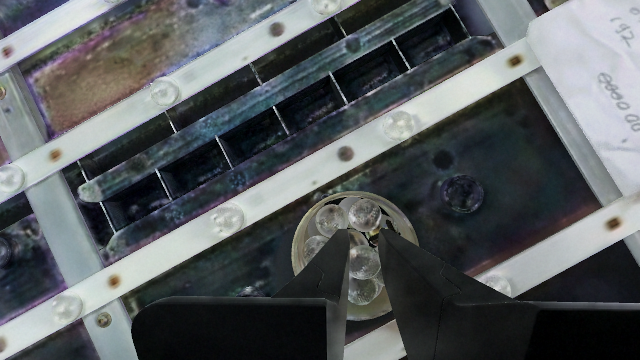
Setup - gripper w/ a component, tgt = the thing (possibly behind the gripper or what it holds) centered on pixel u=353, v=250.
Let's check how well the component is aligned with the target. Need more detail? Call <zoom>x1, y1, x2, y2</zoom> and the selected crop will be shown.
<zoom>310, 210, 410, 310</zoom>
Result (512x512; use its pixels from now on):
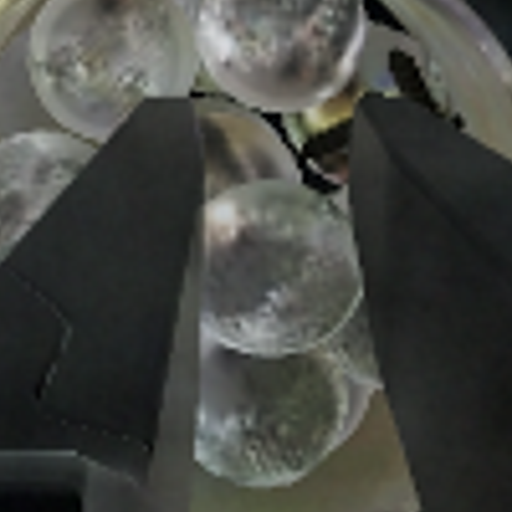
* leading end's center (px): [269, 262]
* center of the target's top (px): [222, 207]
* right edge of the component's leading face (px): [364, 263]
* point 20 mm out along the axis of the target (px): [244, 267]
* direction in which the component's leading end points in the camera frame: [0.04, -0.26, 0.96]
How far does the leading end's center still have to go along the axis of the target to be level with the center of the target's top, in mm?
Hard to tell from nearly end-on: about 0 to 12 mm. A look from the side would help.
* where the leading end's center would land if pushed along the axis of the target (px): [258, 237]
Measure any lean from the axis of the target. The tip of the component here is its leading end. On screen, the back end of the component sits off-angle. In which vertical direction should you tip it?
Up
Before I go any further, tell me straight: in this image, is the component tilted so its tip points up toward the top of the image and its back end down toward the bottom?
Yes
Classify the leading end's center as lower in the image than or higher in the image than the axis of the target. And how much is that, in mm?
3 mm lower
